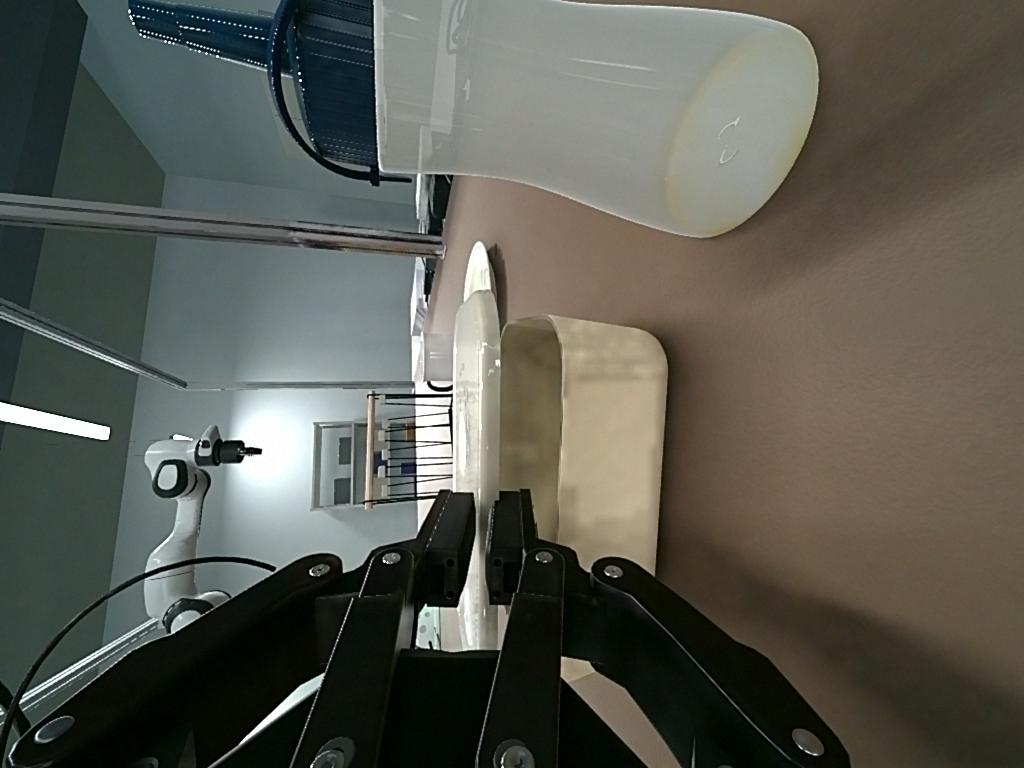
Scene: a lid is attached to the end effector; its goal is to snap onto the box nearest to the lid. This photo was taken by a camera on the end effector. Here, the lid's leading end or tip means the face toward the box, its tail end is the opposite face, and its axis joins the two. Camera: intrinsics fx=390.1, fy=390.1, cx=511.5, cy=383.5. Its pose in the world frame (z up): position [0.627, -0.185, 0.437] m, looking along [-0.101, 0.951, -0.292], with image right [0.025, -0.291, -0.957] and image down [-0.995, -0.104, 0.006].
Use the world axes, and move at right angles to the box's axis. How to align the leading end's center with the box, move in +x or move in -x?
-x
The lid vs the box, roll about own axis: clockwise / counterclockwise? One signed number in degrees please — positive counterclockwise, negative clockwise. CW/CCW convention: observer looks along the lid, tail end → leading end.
2
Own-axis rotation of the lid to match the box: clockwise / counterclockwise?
Clockwise
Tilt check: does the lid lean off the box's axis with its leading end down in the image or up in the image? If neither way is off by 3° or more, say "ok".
ok
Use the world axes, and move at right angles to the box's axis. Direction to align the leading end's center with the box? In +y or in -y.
+y
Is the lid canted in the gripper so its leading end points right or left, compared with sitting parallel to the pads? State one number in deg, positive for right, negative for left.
76
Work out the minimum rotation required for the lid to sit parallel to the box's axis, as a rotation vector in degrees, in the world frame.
[3, 0, 0]
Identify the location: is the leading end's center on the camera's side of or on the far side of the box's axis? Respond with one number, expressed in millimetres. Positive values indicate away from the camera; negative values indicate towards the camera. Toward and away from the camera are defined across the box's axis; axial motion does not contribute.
-5
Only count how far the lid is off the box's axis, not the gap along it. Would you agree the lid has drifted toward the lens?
Yes
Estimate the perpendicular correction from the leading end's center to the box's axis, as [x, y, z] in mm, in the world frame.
[-6.2, 3.2, 0.0]
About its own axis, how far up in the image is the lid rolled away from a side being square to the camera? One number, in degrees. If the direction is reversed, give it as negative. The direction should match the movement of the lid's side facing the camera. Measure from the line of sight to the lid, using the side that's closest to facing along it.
-18
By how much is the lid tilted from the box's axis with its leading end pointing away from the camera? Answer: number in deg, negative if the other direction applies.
-3
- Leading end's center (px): (476, 479)
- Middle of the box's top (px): (519, 484)
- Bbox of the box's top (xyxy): [493, 313, 564, 689]
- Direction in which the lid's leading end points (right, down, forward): [0.97, 0.00, 0.24]
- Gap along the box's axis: 27 mm
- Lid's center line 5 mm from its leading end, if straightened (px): (467, 479)
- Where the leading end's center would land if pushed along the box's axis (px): (521, 475)
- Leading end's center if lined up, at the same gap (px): (474, 487)
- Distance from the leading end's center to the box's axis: 7 mm
